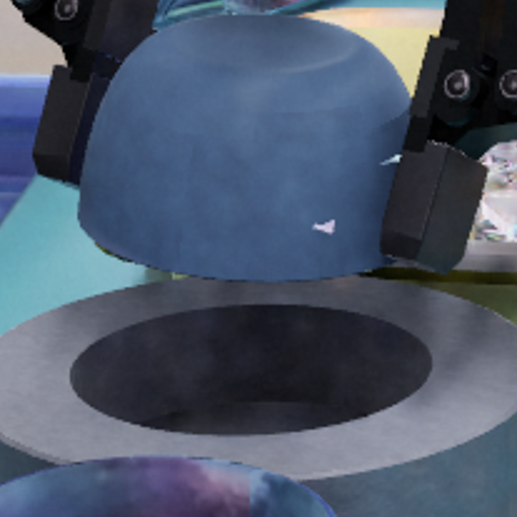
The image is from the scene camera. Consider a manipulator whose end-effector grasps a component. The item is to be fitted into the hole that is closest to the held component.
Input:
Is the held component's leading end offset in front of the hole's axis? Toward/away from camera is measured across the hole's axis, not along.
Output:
no

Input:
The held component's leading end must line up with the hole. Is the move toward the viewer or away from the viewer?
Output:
toward

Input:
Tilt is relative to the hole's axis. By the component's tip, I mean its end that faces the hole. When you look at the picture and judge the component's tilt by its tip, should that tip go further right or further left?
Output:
The tip should go further right.

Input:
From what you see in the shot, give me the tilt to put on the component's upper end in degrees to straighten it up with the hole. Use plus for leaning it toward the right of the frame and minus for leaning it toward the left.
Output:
-4°

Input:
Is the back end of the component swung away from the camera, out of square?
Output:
No

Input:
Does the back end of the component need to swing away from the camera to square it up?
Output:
Yes

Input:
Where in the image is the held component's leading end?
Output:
(255, 219)

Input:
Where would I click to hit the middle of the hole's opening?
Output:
(250, 366)

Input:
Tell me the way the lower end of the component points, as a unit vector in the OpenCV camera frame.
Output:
[-0.02, 0.92, 0.40]

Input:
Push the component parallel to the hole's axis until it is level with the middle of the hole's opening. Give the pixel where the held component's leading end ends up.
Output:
(260, 359)

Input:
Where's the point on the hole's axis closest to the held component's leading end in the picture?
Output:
(244, 225)

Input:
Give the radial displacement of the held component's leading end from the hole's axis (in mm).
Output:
4.0
